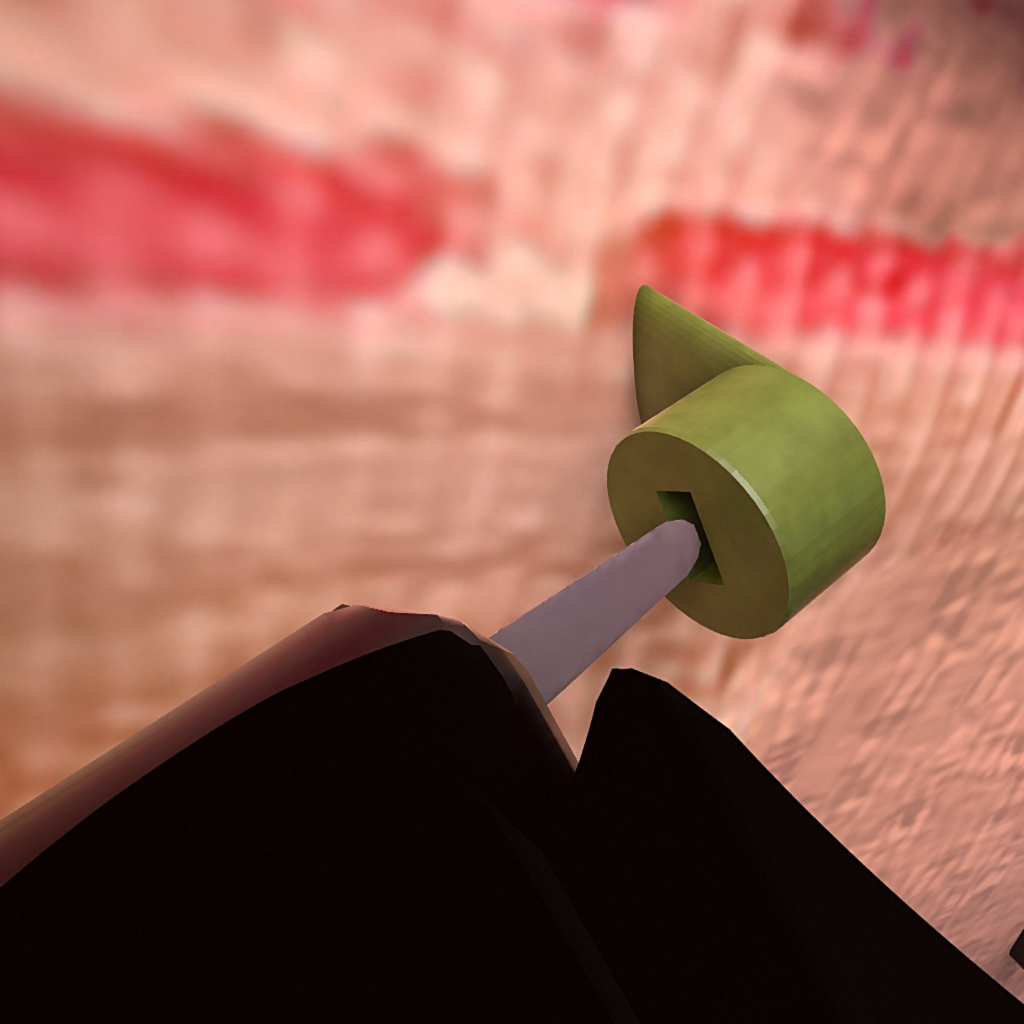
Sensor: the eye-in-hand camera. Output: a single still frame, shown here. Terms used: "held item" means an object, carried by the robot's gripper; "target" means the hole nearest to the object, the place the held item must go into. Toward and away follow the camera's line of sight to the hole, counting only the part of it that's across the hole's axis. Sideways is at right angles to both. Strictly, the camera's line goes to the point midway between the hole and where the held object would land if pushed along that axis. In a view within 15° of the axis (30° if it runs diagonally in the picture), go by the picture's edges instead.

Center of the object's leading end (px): (697, 532)
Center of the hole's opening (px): (690, 538)
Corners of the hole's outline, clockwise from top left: (655, 488), (690, 491), (725, 588), (690, 580)
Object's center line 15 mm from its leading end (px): (595, 607)
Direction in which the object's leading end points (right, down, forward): [0.79, -0.52, 0.32]
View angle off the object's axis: 62.5 deg
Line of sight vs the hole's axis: 57.5 deg
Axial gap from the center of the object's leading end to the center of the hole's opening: 2.1 mm
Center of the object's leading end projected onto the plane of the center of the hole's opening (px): (710, 522)
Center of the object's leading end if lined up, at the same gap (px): (677, 547)
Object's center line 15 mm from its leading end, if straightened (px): (599, 604)
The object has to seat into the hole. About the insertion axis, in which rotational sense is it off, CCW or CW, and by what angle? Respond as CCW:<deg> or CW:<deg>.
CCW:5.8
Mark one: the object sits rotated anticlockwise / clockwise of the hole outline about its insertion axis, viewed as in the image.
anticlockwise
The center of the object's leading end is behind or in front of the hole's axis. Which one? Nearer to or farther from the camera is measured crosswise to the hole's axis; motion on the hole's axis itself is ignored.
In front
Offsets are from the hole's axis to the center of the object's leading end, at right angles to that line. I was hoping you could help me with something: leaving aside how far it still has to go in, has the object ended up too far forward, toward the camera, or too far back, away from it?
forward
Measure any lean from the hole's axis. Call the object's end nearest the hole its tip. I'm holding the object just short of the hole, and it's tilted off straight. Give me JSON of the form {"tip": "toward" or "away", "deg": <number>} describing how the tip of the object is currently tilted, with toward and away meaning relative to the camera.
{"tip": "toward", "deg": 5.6}
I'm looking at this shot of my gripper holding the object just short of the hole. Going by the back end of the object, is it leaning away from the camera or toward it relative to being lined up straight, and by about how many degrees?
Away from the camera, 5.6°
